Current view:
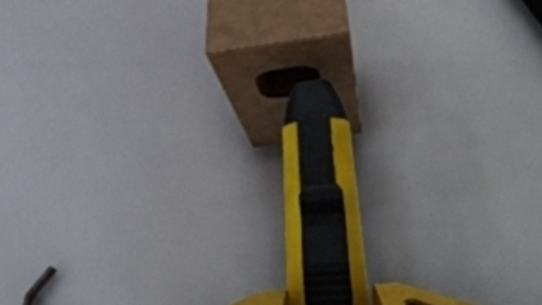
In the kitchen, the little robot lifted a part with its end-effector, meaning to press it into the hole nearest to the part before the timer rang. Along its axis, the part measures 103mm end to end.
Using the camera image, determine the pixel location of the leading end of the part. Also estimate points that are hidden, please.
[313, 88]

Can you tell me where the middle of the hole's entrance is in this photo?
[288, 82]

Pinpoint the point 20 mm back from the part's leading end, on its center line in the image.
[319, 172]

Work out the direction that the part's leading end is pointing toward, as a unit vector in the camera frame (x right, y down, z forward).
[-0.05, -0.90, 0.43]

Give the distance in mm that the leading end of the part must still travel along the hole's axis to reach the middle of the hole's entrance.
6.7 mm

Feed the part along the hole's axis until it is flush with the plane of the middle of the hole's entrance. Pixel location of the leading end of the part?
[311, 64]

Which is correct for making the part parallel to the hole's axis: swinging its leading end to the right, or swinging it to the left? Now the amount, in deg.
Left, 1°

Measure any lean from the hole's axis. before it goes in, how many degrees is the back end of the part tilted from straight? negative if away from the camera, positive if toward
-5°

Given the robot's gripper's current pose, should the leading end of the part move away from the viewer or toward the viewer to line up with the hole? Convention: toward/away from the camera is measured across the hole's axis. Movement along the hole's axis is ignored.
Away

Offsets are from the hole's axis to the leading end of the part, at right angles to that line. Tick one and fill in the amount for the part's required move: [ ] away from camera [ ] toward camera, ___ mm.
Away from camera, 6.5 mm
